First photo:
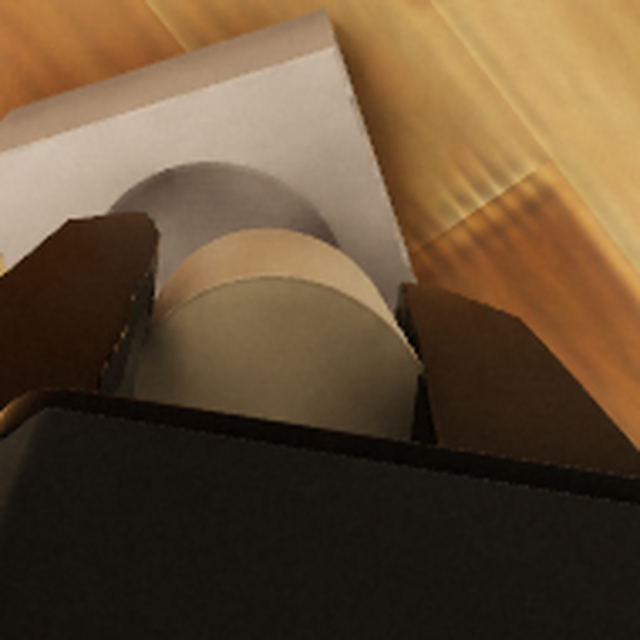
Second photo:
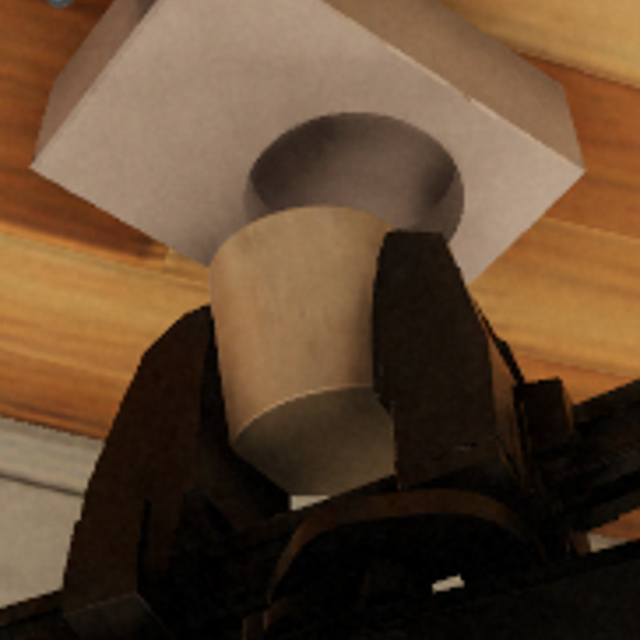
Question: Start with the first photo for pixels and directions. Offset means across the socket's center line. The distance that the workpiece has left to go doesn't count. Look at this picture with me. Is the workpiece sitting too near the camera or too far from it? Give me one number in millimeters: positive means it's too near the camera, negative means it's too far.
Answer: -1.8 mm

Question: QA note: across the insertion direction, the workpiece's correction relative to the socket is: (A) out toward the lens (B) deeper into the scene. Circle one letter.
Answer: A

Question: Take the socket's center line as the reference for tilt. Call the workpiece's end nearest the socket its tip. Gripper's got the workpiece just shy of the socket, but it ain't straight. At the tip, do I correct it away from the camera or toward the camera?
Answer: Toward

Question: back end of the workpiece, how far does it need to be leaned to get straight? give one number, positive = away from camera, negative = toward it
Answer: +15°

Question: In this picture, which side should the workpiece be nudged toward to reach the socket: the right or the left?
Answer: It should be nudged toward the left.

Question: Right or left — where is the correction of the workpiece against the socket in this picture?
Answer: Left

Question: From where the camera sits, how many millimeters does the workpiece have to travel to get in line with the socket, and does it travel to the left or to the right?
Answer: 6.9 mm, to the left
